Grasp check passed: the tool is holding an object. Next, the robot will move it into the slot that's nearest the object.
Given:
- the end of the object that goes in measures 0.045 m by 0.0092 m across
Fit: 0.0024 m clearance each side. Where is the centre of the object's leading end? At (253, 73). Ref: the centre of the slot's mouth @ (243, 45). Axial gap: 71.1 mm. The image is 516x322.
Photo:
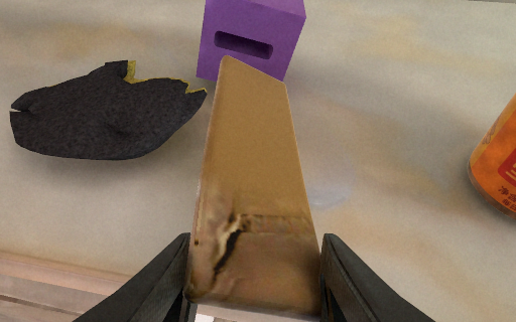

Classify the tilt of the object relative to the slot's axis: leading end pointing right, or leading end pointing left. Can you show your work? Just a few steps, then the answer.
Leading end at (253, 73)
50 mm back along its center line: (255, 116)
If it were straight, that would be at (250, 124)
The difference has a component of 4.4 px right
At about 1.92 px/mm, that's 4.4 / 1.92 = 2.3 mm
Its back end leans asin(2.3 / 50) = 3° that way, so its leading end points left
Answer: left
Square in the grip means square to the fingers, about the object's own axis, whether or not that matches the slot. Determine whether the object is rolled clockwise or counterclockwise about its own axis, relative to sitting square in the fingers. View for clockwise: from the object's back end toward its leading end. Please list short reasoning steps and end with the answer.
Across its leading end, its midline runs from (222, 58) to (283, 88)
Square in the fingers, that would run from (219, 74) to (287, 73)
So it's rolled about 28° clockwise
Answer: clockwise
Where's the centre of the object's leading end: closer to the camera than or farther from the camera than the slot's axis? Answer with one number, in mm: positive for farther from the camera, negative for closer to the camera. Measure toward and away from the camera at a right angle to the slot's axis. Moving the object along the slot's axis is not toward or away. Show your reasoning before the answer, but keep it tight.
Leading end at (253, 73), slot at (243, 45)
Gap along the axis ≈ 71.1 mm
Pushed straight in, it lands at (257, 25)
Its miss has a component of 21.4 px closer to the camera
Scale that way ≈ 1.2 px/mm
Offset = 21.4 / 1.2 = 17.8 mm
Answer: -17.8
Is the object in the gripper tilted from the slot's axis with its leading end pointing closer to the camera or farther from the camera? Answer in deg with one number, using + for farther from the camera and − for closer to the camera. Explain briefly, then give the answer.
If it were straight, the object would be seen about 31° from end-on
It's seen about 25° from end-on
Its back end leans 31 - 25 = 6° closer to the camera, so its leading end points farther from the camera
Answer: +6
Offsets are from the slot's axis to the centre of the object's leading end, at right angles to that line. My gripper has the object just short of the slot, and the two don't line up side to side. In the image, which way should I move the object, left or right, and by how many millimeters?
Left, 9.4 mm
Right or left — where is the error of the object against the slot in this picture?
Right
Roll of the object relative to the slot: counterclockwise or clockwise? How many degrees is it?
clockwise, 13°
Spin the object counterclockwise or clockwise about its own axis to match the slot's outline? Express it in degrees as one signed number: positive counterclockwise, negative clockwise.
+13
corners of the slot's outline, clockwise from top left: (215, 29), (274, 45), (269, 60), (212, 45)
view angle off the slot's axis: 27°
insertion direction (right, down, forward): [0.03, -0.73, 0.68]
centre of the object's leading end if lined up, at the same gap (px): (237, 95)
